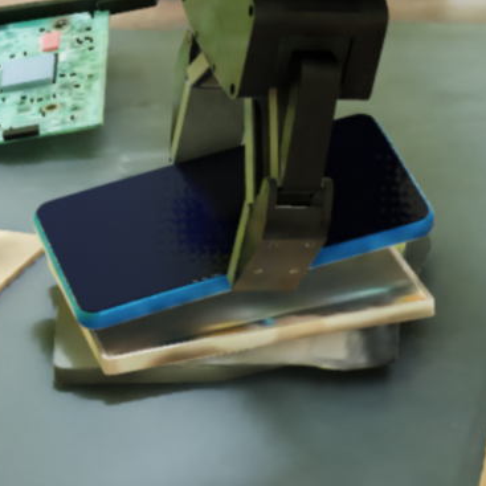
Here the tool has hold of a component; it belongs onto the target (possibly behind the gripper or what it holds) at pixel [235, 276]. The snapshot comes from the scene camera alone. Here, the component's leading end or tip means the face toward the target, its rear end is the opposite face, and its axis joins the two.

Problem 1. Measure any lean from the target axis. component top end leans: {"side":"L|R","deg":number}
{"side":"L","deg":3}
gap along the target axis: 22.4 mm
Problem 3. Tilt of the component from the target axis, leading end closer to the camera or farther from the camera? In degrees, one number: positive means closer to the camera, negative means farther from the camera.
-13
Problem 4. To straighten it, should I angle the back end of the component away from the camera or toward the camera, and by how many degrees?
Away from the camera, 13 degrees
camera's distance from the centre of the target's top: 129.5 cm
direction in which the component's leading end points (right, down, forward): [0.12, 0.79, 0.60]
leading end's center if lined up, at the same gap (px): (231, 225)
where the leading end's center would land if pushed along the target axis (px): (236, 278)
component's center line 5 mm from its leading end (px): (231, 217)
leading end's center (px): (232, 227)
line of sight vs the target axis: 65°
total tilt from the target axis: 14°
